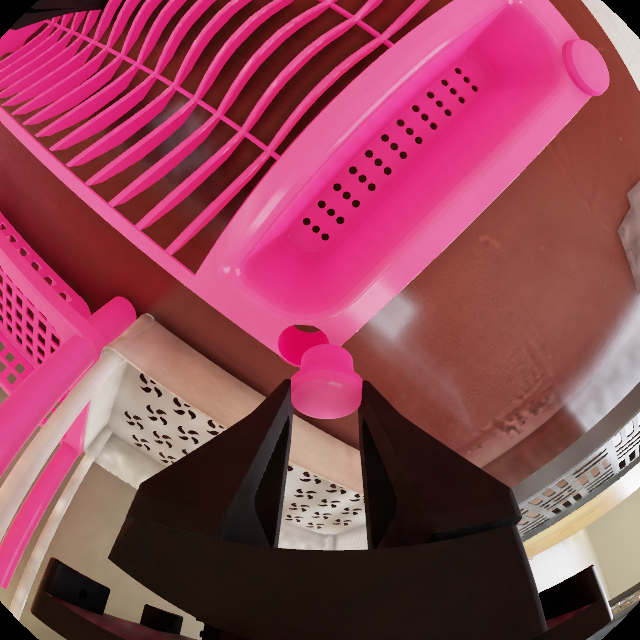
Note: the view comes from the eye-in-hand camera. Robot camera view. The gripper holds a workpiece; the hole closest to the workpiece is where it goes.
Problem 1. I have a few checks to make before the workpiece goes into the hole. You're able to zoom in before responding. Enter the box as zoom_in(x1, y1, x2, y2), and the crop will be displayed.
zoom_in(240, 280, 400, 440)
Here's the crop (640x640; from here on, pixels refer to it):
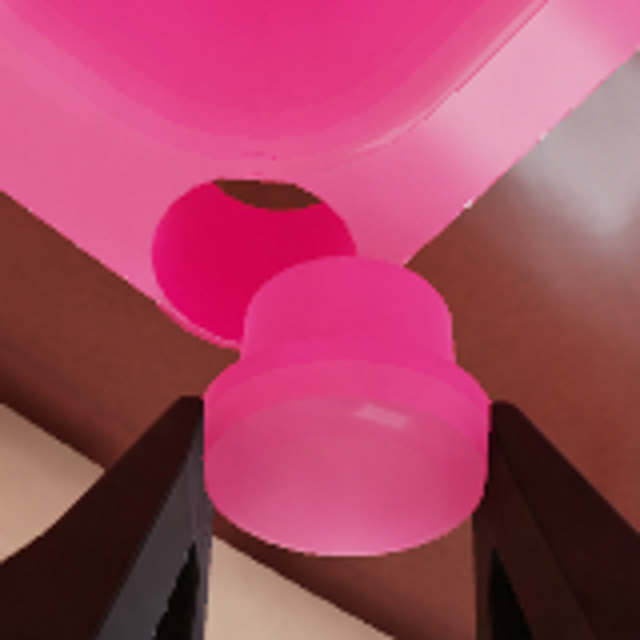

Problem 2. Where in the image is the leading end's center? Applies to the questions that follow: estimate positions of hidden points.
(348, 329)

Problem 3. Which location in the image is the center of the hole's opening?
(254, 263)

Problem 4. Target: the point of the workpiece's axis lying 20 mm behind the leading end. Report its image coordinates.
(344, 484)

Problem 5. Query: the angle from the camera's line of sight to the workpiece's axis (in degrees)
48°

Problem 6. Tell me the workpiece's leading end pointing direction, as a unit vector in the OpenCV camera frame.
[0.03, -0.64, 0.77]

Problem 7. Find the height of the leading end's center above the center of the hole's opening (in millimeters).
11.6 mm

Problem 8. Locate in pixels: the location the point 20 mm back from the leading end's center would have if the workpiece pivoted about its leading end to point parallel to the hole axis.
(341, 457)

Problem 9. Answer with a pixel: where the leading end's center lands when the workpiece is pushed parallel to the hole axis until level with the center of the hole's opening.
(350, 269)

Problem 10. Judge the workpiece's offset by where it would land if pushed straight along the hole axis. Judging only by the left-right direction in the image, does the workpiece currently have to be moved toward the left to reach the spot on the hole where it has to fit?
Yes

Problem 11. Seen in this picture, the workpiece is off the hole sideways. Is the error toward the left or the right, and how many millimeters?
Toward the right, 11.1 mm

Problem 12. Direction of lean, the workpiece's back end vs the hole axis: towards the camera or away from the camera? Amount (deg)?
away, 11°

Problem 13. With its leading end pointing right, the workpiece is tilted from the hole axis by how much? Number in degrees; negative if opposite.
-2

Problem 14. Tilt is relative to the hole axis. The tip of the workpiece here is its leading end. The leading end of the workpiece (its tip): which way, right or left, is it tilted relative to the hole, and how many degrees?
Left, 2°
